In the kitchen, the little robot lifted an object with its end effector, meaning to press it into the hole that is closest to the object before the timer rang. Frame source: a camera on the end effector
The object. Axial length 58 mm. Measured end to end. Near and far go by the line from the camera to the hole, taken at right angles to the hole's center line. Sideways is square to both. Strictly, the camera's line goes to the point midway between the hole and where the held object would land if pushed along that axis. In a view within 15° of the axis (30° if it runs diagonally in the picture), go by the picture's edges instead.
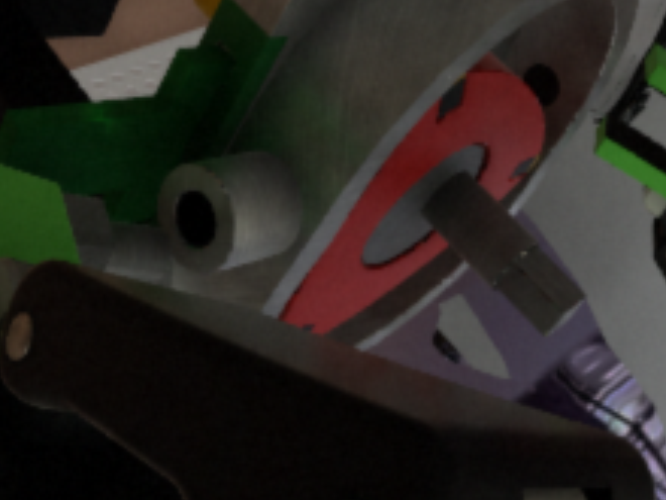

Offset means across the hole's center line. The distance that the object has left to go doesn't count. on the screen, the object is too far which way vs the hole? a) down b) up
a
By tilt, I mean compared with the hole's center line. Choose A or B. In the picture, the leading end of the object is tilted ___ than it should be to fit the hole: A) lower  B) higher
A
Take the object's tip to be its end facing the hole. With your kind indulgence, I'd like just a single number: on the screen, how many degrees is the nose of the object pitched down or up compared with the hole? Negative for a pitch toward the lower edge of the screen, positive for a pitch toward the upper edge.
-15°
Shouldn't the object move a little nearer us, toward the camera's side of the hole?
Yes
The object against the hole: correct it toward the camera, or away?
toward the camera
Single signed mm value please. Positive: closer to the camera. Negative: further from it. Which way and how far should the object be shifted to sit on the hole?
7.7
